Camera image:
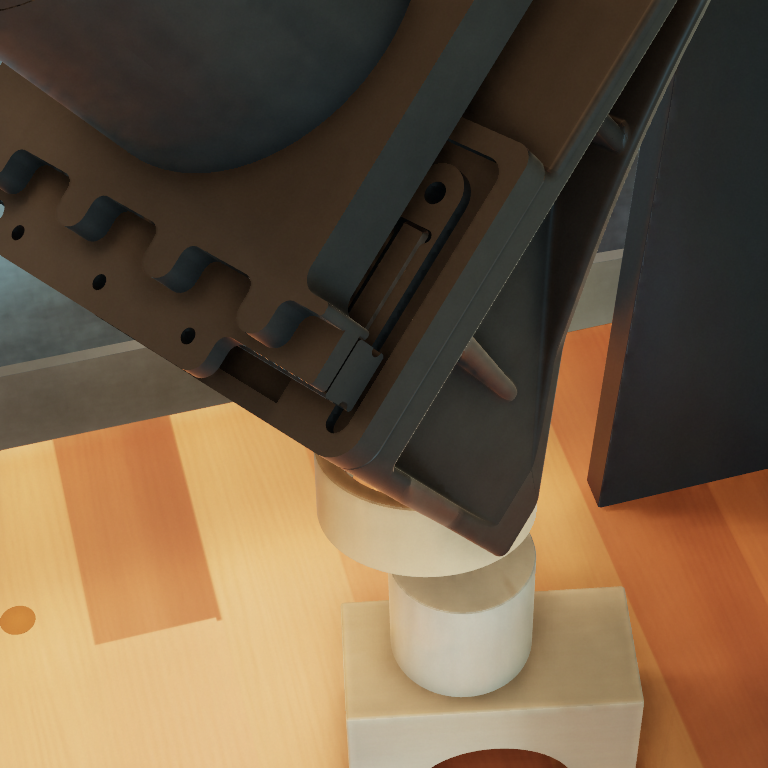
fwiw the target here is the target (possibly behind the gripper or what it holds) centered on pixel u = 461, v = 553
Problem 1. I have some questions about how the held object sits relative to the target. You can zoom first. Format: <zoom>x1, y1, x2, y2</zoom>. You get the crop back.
<zoom>210, 330, 620, 740</zoom>
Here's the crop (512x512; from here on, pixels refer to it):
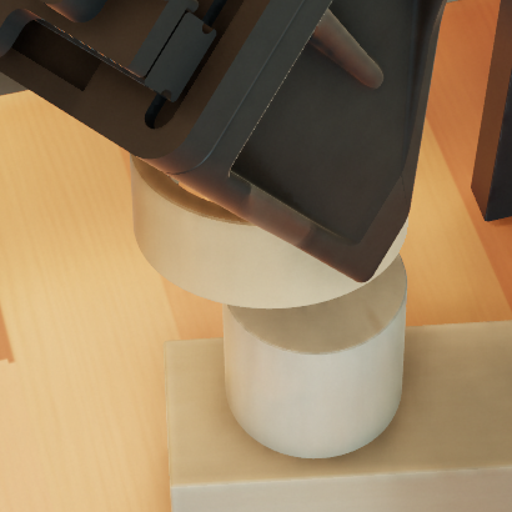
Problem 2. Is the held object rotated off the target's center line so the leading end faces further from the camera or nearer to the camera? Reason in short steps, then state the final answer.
If it were straight, the held object would be seen about 39° from end-on
It's seen about 52° from end-on
Its top leans 52 - 39 = 13° further from the camera, so its leading end points nearer to the camera
Answer: nearer
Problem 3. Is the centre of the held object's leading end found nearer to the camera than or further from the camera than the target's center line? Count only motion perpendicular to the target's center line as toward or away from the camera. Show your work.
Leading end at (270, 221), target at (314, 278)
Gap along the axis ≈ 22.3 mm
Pushed straight on, it lands at (272, 314)
Its miss has a component of 35.0 px nearer to the camera
Scale that way ≈ 5.16 px/mm
Offset = 35.0 / 5.16 = 6.8 mm
Answer: nearer
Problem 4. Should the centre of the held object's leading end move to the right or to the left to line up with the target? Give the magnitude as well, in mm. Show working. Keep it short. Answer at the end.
Leading end at (270, 221), target at (314, 278)
Gap along the axis ≈ 22.3 mm
Pushed straight on, it lands at (272, 314)
Its miss has a component of 42.7 px to the left
Scale that way ≈ 6.49 px/mm
Offset = 42.7 / 6.49 = 6.6 mm
Answer: right, 6.6 mm
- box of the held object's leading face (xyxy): [134, 139, 407, 310]
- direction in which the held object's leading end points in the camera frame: [0.02, 0.82, 0.57]
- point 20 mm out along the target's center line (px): (314, 195)
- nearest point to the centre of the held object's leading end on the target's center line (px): (314, 185)
